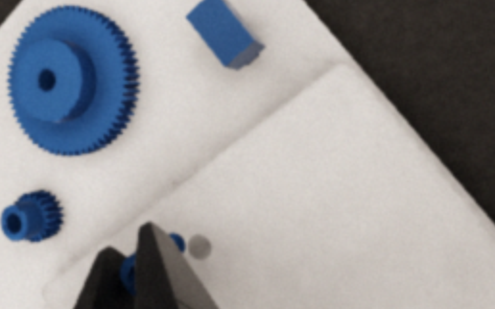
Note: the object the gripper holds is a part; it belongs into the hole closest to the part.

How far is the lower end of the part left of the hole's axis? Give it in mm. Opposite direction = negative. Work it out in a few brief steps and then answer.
Leading end at x=174, y=244, hole at x=199, y=247
Gap along the axis ≈ 9.1 mm
Pushed straight in, it lands at x=184, y=237
Its miss has a component of 14.6 px left
Scale that way ≈ 2.66 px/mm
Offset = 14.6 / 2.66 = 5.5 mm
=> 5.5
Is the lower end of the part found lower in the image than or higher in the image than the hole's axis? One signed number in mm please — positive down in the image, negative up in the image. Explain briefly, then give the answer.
Leading end at x=174, y=244, hole at x=199, y=247
Gap along the axis ≈ 9.1 mm
Pushed straight in, it lands at x=184, y=237
Its miss has a component of 8.2 px up in the image
Scale that way ≈ 2.78 px/mm
Offset = 8.2 / 2.78 = 2.9 mm
=> -2.9
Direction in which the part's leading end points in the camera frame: [0.39, -0.10, 0.92]
